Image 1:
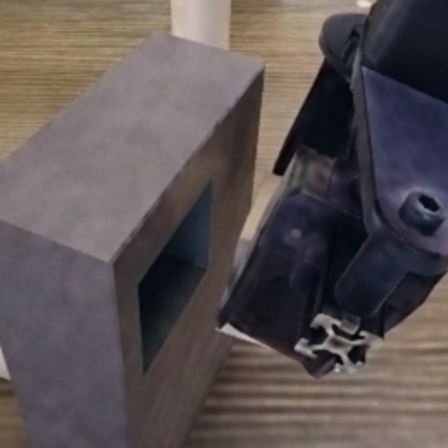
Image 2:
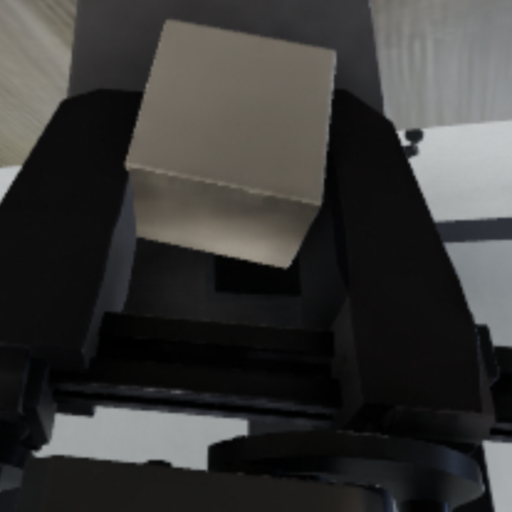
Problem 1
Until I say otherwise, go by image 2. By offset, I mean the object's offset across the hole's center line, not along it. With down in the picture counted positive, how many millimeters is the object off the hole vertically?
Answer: -3.5 mm
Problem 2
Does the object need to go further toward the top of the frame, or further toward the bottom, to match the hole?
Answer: Further toward the bottom
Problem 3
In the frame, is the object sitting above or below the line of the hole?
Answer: Above
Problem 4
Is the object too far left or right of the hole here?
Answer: left
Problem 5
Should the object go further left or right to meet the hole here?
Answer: right
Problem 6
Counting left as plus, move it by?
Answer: -16.5 mm
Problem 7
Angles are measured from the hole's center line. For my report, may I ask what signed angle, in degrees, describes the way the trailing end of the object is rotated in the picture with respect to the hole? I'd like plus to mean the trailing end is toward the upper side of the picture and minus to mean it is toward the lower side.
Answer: +6°
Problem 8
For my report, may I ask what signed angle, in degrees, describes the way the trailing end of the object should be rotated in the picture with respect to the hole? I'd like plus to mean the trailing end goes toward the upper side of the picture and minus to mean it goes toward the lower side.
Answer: -6°
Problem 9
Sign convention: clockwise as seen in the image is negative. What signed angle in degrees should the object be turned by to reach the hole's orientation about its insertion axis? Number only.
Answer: 11
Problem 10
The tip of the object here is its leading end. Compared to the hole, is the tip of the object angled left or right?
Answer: Right.
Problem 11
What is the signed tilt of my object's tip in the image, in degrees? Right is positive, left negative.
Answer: 7°
